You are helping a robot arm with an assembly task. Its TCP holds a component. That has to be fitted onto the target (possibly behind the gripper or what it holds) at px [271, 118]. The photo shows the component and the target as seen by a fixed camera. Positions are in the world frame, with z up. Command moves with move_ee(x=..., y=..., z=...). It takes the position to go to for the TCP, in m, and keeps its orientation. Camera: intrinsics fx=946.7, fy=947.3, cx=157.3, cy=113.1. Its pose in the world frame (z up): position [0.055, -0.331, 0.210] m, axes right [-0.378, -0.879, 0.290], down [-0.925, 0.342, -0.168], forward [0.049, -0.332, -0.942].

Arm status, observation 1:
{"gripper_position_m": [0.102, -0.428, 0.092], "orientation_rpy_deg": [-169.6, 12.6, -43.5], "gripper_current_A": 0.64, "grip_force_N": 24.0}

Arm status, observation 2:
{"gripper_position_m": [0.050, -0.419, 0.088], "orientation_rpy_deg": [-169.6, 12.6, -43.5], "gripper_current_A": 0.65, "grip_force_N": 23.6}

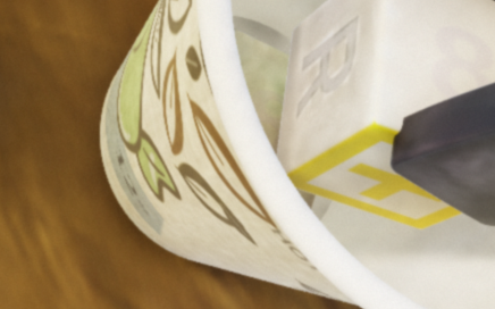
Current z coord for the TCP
0.088 m
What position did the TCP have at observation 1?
[0.102, -0.428, 0.092]
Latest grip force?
23.6 N
